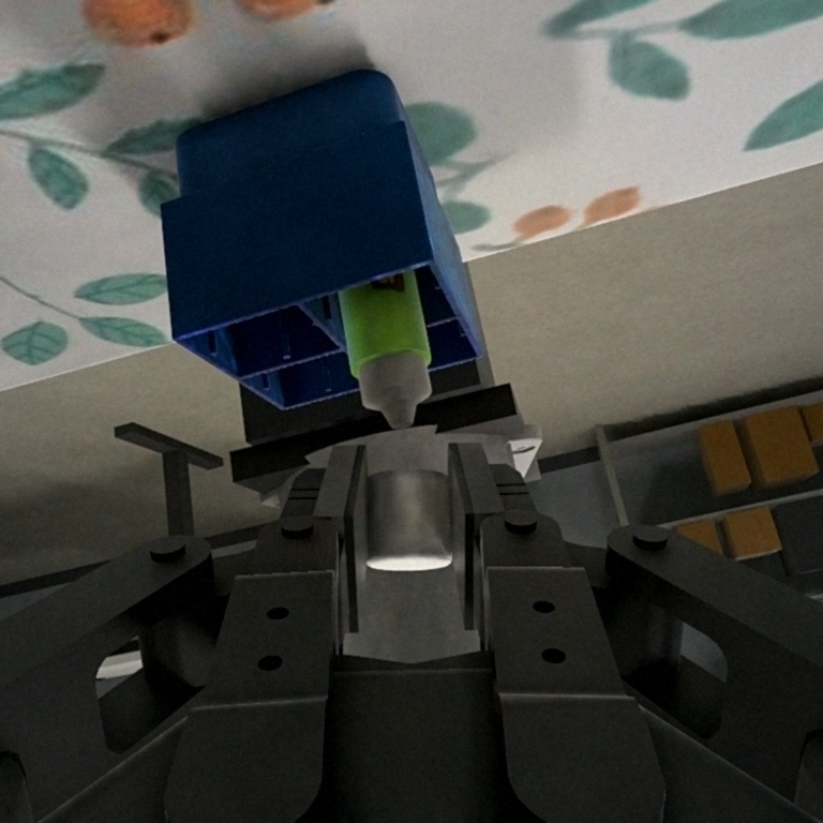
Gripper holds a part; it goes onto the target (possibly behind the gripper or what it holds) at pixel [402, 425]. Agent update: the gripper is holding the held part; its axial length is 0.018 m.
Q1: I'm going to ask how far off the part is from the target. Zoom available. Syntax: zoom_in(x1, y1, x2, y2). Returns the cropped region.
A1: zoom_in(290, 310, 530, 550)
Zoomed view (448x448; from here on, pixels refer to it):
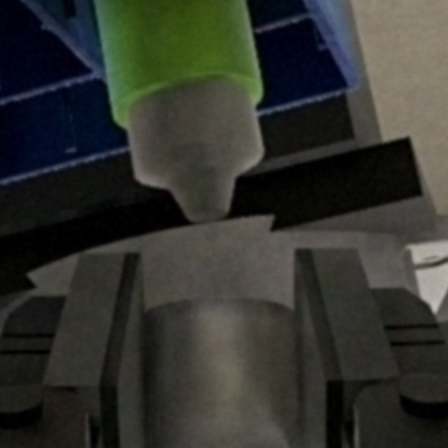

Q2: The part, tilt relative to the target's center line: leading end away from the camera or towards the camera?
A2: away

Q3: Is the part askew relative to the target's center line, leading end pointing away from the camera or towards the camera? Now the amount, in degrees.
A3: away, 1.9 degrees

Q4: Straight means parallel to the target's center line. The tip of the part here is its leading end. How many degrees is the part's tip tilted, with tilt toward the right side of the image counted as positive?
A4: 9.0°

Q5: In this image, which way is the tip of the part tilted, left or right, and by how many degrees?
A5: Right, 9.0 degrees

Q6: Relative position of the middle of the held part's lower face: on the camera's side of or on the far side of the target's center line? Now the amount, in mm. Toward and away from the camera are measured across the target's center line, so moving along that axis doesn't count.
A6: far side, 3.9 mm
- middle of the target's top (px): (208, 216)
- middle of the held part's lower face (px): (218, 316)
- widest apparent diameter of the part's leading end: 155 px
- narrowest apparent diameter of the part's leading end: 38 px
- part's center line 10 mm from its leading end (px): (219, 402)
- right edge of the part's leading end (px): (295, 313)
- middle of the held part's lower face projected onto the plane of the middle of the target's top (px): (202, 227)
